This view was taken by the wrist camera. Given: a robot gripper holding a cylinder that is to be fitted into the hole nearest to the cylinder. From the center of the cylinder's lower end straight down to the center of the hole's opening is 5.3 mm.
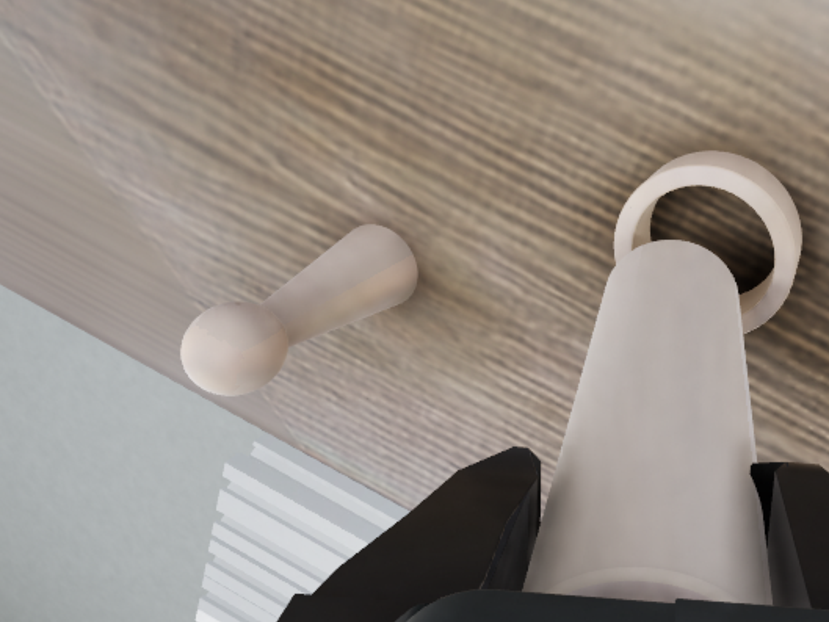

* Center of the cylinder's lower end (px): (671, 301)
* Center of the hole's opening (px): (701, 256)
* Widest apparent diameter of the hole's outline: 146 px
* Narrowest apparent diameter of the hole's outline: 133 px
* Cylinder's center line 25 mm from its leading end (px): (666, 362)
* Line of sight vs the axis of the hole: 23.4 degrees
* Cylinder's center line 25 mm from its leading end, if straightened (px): (638, 354)
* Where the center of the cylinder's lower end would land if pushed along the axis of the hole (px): (677, 291)

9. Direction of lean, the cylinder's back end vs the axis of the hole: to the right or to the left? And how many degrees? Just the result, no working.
12.2 degrees right

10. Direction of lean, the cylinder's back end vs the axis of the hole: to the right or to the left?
Right

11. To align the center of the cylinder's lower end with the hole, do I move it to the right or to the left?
Right

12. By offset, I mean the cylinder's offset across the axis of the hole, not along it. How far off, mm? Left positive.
5.4 mm

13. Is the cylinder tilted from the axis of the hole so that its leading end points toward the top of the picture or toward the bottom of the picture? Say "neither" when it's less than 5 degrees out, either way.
neither

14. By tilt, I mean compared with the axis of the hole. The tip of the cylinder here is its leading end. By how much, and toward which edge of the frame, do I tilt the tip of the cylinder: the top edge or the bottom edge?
2.8° toward the bottom edge

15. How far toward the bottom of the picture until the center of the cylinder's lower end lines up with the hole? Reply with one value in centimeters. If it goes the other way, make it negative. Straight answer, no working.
-0.90

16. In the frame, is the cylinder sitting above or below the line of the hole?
Below
